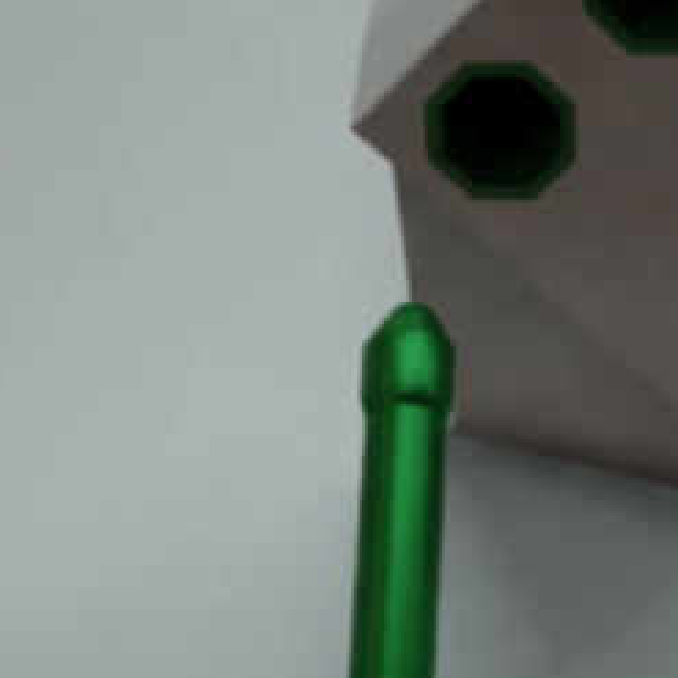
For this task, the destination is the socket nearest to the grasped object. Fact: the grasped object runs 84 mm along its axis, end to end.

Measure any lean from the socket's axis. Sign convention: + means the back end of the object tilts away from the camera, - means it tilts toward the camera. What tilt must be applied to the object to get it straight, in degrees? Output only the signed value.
-24
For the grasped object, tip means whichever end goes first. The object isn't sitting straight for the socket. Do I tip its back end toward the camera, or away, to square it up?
Toward
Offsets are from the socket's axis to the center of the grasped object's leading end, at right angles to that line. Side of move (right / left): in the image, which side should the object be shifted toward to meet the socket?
Right
